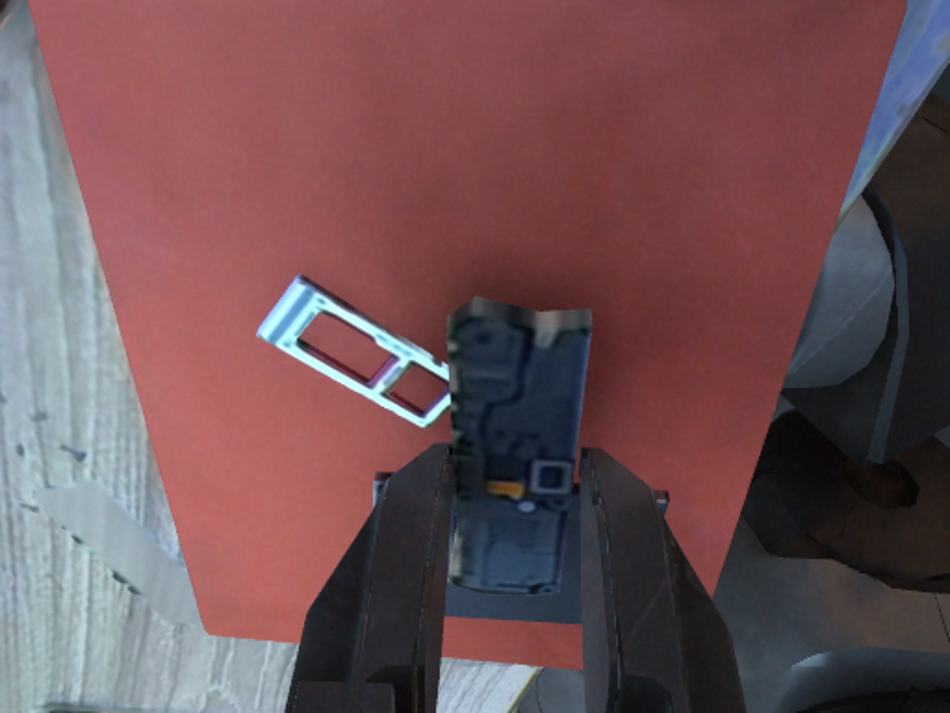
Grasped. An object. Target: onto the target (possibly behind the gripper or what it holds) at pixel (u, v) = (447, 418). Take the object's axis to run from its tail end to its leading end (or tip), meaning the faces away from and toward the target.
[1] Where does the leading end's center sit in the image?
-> (510, 459)
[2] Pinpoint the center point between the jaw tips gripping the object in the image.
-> (517, 456)
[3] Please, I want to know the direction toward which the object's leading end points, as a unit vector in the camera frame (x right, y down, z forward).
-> [0.05, -0.64, 0.76]
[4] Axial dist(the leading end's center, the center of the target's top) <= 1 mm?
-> No
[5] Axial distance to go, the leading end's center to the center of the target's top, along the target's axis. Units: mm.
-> 14.1 mm
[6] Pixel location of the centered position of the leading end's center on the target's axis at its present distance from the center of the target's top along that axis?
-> (438, 475)
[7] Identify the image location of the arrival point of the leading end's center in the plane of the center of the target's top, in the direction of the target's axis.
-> (514, 402)
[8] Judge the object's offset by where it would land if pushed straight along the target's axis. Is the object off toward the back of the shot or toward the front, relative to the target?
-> Toward the front
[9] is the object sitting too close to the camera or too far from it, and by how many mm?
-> too close to the camera, 5.8 mm
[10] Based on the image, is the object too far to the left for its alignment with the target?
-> No
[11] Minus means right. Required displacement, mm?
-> 11.8 mm
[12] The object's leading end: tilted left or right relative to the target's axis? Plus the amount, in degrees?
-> 1.4° left
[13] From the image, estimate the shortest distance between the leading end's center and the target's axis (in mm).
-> 13.2
